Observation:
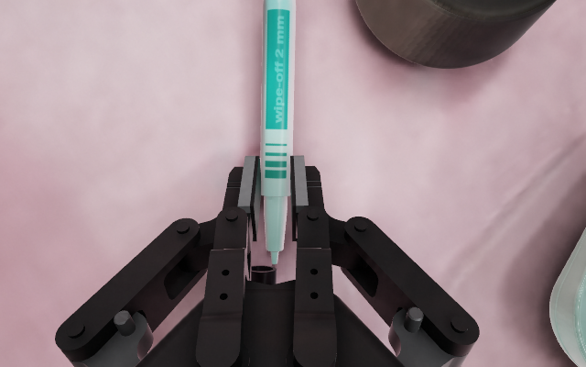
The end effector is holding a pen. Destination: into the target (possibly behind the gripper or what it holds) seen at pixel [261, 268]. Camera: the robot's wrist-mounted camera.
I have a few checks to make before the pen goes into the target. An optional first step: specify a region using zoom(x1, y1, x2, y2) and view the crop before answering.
zoom(210, 190, 310, 290)
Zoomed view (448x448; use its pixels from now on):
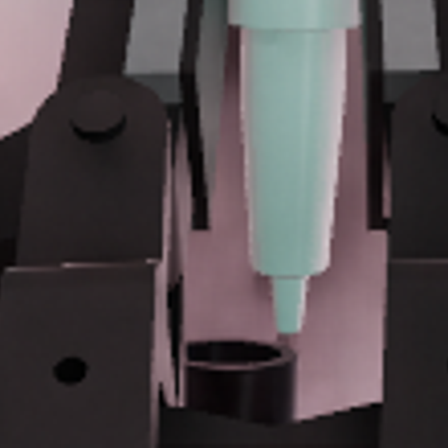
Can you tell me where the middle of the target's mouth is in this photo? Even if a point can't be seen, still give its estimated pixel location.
(229,352)
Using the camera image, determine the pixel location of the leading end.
(288,332)
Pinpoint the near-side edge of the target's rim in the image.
(227,365)
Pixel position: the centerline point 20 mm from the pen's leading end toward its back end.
(291,165)
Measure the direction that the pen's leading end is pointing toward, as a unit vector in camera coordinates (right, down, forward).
[-0.02, 0.99, 0.11]
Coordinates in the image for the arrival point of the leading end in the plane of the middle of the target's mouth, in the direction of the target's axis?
(287,344)
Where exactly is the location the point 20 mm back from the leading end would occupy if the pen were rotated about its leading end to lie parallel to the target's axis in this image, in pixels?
(293,162)
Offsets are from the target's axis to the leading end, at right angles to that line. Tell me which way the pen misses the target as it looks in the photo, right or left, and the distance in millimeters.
Right, 7 millimeters
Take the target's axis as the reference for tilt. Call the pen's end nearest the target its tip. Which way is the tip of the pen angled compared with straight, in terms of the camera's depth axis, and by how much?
Away from the camera, 6°
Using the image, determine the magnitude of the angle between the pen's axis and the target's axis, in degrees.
6
